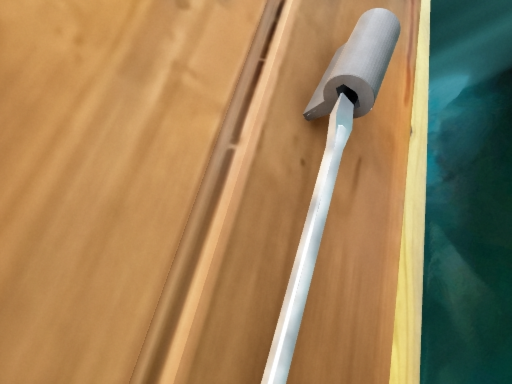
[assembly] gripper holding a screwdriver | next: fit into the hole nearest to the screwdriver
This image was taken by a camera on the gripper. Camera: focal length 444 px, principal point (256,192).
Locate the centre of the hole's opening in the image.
(348,97)
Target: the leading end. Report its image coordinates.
(347,99)
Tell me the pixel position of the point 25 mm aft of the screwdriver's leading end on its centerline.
(334,149)
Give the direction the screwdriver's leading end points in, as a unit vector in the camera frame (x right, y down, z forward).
[0.29, -0.80, 0.53]
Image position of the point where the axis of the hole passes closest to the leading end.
(346,100)
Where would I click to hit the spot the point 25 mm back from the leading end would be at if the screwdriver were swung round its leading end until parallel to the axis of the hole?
(328,140)
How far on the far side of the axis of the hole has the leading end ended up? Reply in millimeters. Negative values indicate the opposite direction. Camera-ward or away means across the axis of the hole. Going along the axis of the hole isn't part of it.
-1
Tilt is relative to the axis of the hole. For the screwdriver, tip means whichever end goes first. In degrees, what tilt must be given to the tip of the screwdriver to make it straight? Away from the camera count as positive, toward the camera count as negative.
+7°
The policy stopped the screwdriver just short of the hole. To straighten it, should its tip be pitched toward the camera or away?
Its tip should be pitched away from the camera.
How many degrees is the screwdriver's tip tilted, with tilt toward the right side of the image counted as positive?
-7°
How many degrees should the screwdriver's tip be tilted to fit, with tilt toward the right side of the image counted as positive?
7°
